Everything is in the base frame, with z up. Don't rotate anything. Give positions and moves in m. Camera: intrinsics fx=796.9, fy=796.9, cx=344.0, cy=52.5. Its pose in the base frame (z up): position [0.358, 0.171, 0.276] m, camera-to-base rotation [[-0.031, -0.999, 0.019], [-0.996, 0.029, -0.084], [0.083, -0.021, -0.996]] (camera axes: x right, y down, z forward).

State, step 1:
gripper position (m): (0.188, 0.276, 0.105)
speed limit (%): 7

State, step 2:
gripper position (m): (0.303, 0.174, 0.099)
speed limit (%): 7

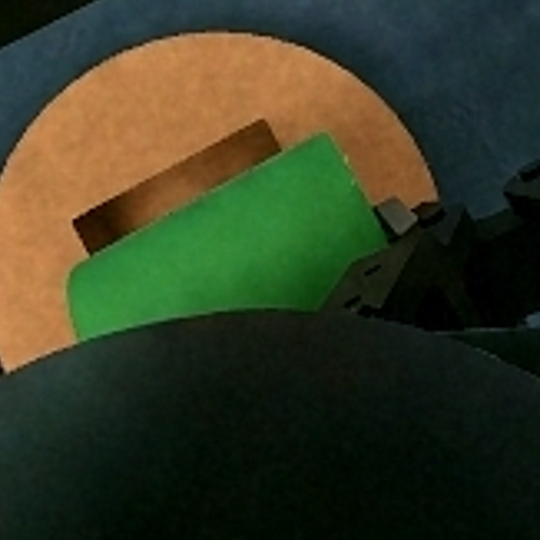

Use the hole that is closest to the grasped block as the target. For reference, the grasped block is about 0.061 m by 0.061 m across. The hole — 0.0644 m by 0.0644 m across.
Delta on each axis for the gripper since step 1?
(0.115, -0.102, -0.006)
